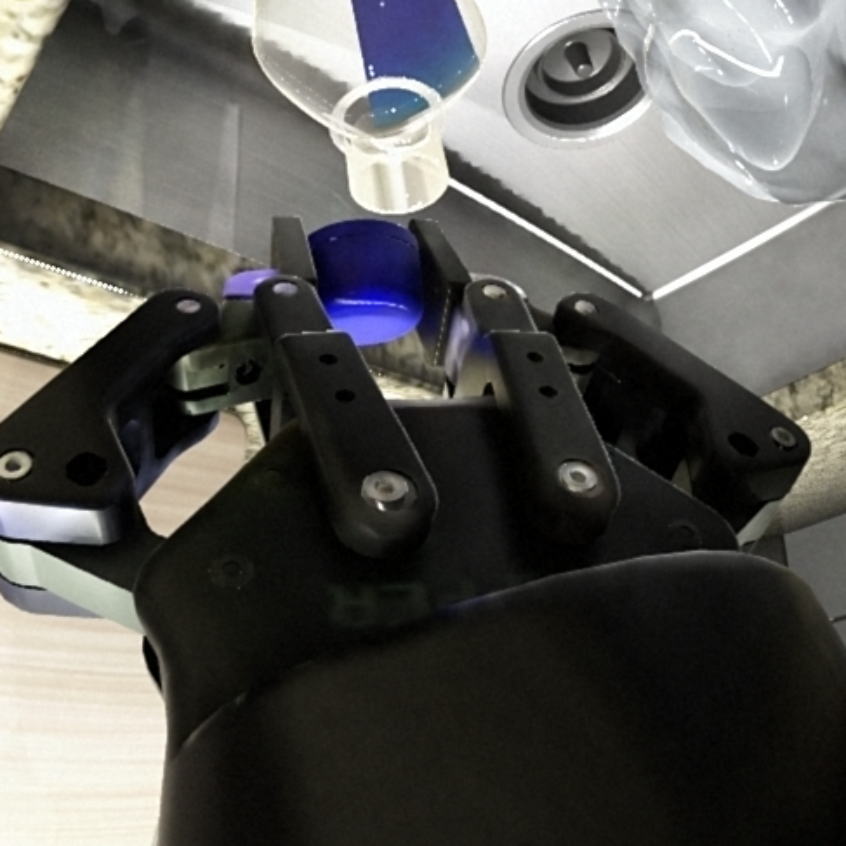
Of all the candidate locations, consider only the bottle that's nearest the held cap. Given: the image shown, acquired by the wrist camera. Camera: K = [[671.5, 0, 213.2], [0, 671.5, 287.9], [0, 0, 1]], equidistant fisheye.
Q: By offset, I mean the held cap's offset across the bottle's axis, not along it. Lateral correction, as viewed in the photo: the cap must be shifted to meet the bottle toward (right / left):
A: Right
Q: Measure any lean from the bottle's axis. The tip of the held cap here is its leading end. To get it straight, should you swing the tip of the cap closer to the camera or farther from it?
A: farther
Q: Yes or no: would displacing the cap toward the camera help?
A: Yes
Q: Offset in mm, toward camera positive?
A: -5 mm
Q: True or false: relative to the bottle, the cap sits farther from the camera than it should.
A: True
